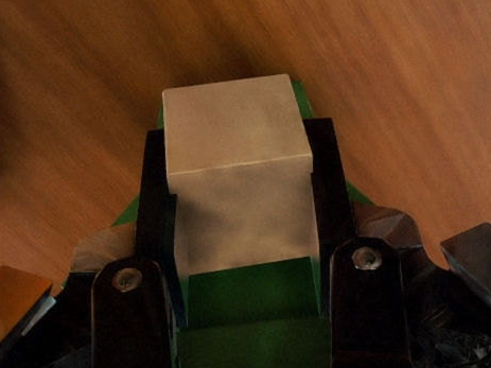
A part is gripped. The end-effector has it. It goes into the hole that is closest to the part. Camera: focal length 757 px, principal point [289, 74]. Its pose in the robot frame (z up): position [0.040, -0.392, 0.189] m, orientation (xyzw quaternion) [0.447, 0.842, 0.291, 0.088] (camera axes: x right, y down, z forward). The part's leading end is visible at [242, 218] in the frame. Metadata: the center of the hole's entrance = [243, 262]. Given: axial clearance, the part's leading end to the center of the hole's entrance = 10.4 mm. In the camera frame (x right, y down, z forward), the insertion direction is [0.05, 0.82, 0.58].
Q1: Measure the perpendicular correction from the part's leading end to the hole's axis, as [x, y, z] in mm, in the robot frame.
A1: [0.5, -0.7, 3.8]

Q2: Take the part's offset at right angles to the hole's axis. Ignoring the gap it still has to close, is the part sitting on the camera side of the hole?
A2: No

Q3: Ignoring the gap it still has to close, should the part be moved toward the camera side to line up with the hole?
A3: Yes

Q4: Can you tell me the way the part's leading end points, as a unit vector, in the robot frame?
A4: [0.78, 0.62, 0.02]

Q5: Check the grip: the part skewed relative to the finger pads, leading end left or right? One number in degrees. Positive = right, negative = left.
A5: 0

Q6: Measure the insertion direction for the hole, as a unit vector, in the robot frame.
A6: [0.78, 0.63, 0.00]

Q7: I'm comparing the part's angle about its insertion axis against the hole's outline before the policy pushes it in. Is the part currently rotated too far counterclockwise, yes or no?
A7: Yes.

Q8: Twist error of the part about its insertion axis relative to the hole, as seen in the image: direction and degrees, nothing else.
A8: counterclockwise 4°

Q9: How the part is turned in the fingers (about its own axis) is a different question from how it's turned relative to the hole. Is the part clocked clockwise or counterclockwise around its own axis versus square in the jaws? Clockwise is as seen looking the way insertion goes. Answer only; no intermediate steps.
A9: counterclockwise

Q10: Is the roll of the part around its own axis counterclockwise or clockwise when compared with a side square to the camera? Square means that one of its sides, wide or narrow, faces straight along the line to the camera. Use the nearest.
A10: counterclockwise

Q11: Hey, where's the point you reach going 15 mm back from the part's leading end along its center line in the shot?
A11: [237, 168]

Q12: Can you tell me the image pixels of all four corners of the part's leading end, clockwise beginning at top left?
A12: [177, 184], [292, 167], [315, 256], [184, 277]

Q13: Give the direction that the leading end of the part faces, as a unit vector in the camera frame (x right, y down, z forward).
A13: [0.04, 0.83, 0.56]

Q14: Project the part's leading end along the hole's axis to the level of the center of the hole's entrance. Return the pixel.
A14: [246, 249]

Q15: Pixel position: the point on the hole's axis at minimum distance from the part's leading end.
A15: [239, 231]

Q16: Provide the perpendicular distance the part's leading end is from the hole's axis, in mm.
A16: 3.9
